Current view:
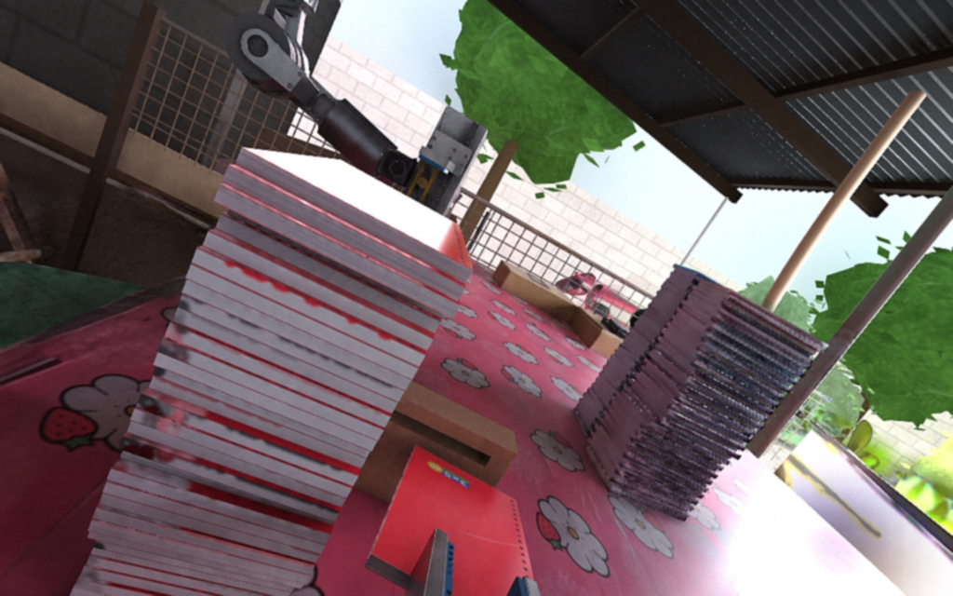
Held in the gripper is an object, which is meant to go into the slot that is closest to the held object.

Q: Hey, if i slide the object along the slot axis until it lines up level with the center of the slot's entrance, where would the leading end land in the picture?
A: (464, 459)
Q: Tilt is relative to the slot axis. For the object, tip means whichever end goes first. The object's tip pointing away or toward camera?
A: away
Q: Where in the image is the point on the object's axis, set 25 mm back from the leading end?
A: (462, 491)
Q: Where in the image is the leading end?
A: (463, 476)
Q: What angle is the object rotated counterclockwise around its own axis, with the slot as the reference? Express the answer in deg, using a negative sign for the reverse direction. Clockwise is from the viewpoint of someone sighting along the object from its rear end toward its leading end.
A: 0
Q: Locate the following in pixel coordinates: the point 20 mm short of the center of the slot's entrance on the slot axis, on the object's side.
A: (435, 454)
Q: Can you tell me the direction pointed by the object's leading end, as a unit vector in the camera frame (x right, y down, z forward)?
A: [-0.01, 0.02, 1.00]
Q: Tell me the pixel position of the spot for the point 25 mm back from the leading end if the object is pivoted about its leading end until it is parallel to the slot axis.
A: (462, 501)
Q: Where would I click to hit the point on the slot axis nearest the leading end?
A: (435, 452)
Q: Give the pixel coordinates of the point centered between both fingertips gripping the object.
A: (472, 582)
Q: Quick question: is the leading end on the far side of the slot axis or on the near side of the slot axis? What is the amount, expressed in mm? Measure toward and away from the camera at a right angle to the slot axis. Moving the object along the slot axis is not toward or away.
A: far side, 17 mm
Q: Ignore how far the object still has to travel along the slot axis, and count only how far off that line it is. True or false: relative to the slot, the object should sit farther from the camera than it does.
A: False
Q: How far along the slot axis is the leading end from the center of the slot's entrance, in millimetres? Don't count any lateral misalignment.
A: 19 mm
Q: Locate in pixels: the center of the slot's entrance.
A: (438, 437)
